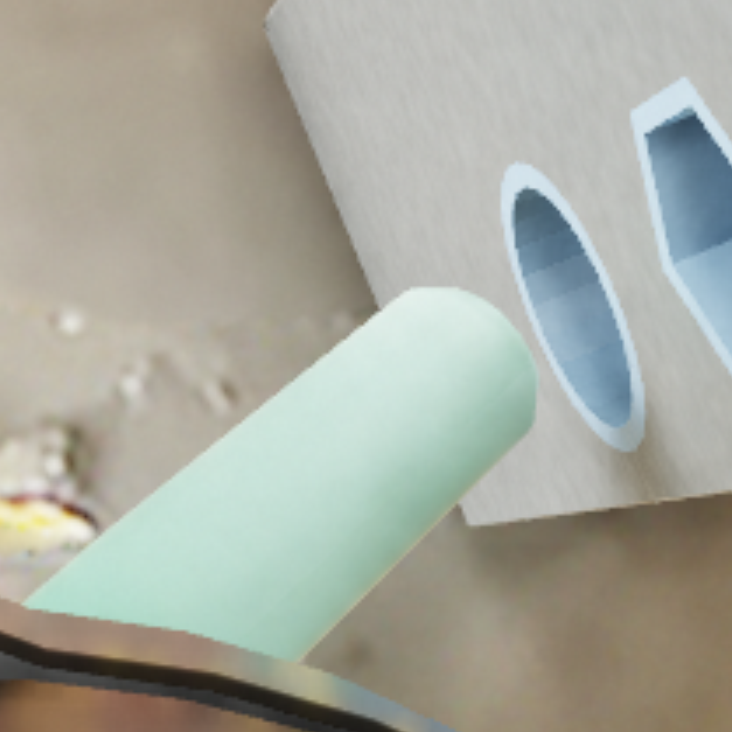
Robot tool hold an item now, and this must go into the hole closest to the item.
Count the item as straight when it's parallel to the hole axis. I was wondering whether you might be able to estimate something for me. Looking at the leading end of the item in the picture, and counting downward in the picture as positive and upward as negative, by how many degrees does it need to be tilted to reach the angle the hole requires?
+17°
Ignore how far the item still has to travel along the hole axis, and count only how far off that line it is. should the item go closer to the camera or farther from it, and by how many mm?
farther from the camera, 5.8 mm
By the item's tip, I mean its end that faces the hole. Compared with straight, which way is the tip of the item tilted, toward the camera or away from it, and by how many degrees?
Away from the camera, 15°
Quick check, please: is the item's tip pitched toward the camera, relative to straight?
No
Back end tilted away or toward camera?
toward
